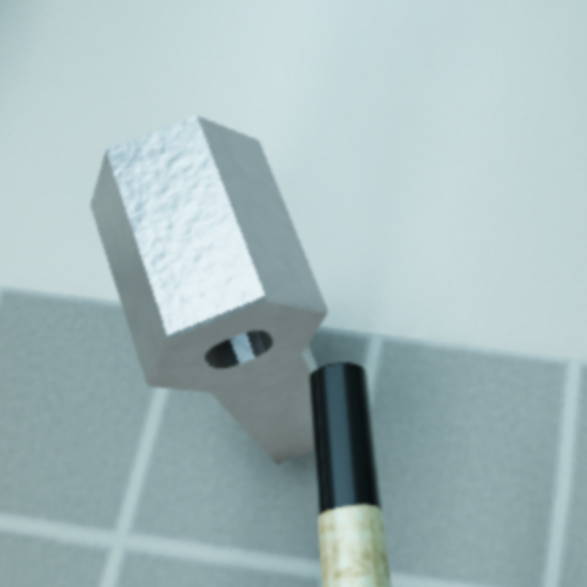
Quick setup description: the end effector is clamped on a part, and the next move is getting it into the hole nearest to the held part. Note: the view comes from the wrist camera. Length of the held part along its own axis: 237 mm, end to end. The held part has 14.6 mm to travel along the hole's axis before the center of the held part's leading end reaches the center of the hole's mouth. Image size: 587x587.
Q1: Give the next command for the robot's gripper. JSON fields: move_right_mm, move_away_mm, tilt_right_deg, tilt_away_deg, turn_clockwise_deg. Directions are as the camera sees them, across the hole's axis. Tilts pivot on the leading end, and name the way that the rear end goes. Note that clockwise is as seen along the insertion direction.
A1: {"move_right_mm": -11.1, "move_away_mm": 15.3, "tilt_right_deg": 15, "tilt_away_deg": 6, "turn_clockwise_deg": 0}
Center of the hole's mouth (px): [239, 349]
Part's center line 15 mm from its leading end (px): [348, 485]
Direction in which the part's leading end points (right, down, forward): [-0.15, -0.84, 0.52]
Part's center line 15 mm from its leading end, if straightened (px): [380, 480]
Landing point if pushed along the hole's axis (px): [300, 277]
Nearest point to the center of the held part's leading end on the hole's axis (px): [272, 441]
